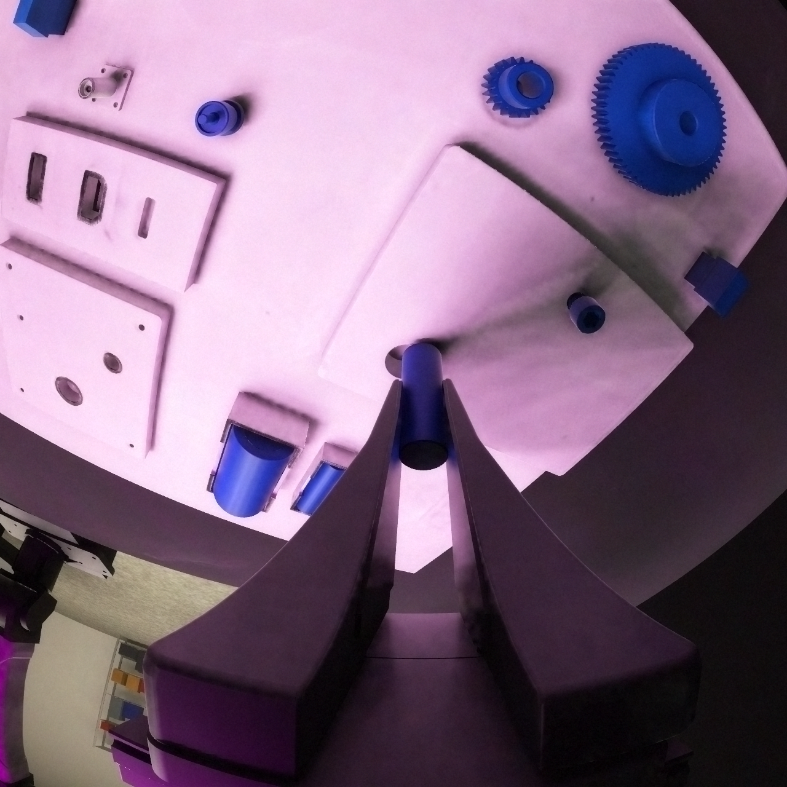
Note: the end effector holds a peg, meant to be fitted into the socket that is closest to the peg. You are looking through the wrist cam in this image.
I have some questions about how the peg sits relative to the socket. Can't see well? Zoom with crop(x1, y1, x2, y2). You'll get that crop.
crop(290, 250, 500, 460)
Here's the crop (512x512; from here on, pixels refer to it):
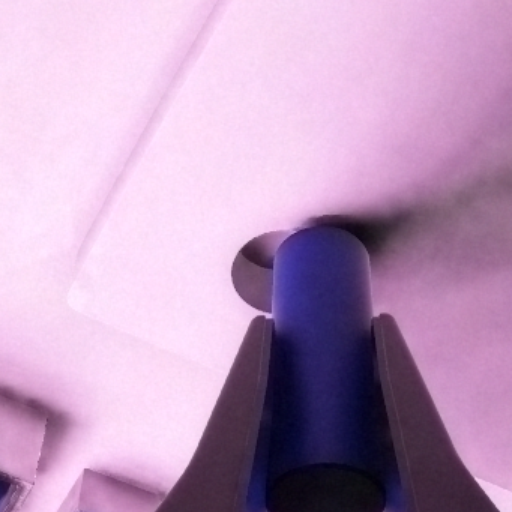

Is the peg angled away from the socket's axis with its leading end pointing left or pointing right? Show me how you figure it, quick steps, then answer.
Leading end at [321, 262]
30 mm back along its center line: [324, 396]
If it were straight, that would be at [336, 383]
The difference has a component of 12.9 px left
At about 7.17 px/mm, that's 12.9 / 7.17 = 1.8 mm
Its tail end leans asin(1.8 / 30) = 3° that way, so its leading end points right
Answer: right

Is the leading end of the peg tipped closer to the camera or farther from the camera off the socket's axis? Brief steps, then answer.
Leading end at [321, 262]
30 mm back along its center line: [324, 396]
If it were straight, that would be at [336, 383]
The difference has a component of 12.4 px farther from the camera
At about 5.36 px/mm, that's 12.4 / 5.36 = 2.3 mm
Its tail end leans asin(2.3 / 30) = 4° that way, so its leading end points closer to the camera
Answer: closer

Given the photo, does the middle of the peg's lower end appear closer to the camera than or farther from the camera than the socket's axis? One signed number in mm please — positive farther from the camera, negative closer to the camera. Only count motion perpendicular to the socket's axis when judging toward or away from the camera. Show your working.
Leading end at [321, 262], socket at [282, 273]
Gap along the axis ≈ 2.7 mm
Pushed straight in, it lands at [320, 253]
Its miss has a component of 16.5 px closer to the camera
Scale that way ≈ 4.98 px/mm
Offset = 16.5 / 4.98 = 3.3 mm
Answer: -3.3

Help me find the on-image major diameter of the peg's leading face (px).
95 px

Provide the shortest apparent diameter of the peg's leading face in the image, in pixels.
74 px

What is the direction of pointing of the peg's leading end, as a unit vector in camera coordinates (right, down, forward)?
[0.04, -0.69, 0.72]

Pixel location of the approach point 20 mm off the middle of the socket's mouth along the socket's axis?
[287, 348]

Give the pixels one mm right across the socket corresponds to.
6.0
